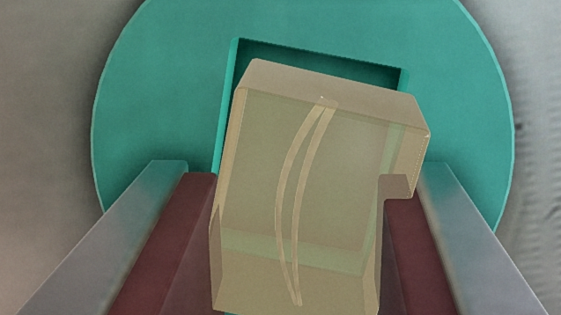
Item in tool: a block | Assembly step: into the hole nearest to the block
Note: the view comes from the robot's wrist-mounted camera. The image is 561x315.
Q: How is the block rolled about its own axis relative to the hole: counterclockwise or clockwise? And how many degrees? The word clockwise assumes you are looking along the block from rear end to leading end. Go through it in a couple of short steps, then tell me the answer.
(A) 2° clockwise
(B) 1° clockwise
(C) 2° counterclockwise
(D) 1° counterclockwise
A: Across its leading end, its midline runs from (232, 156) to (388, 191)
Matched to the hole, that would run from (231, 159) to (388, 188)
So it's rolled about 2° clockwise
=> A

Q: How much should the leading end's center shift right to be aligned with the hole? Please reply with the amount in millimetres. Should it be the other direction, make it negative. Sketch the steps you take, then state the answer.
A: Leading end at (310, 173), hole at (301, 161)
Gap along the axis ≈ 3.6 mm
Pushed straight in, it lands at (311, 166)
Its miss has a component of 9.7 px right
Scale that way ≈ 9.35 px/mm
Offset = 9.7 / 9.35 = 1.0 mm
=> -1.0

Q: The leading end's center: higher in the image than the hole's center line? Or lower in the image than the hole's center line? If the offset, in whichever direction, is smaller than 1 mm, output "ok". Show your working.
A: Leading end at (310, 173), hole at (301, 161)
Gap along the axis ≈ 3.6 mm
Pushed straight in, it lands at (311, 166)
Its miss has a component of 5.2 px down in the image
Scale that way ≈ 9.22 px/mm
Offset = 5.2 / 9.22 = 0.6 mm
=> ok

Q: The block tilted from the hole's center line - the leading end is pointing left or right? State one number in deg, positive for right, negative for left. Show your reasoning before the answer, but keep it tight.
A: Leading end at (310, 173)
10 mm back along its center line: (308, 207)
If it were straight, that would be at (309, 197)
The difference has a component of 1.3 px left
At about 11.06 px/mm, that's 1.3 / 11.06 = 0.1 mm
Its rear end leans asin(0.1 / 10) = 1° that way, so its leading end points right
=> 1

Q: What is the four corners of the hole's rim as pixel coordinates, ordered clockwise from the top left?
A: (231, 35), (410, 70), (365, 275), (200, 246)

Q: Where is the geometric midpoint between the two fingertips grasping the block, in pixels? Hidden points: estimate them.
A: (298, 281)

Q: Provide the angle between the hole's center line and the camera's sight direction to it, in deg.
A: 11

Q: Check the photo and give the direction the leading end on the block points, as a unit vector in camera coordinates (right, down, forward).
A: [0.03, -0.40, 0.91]
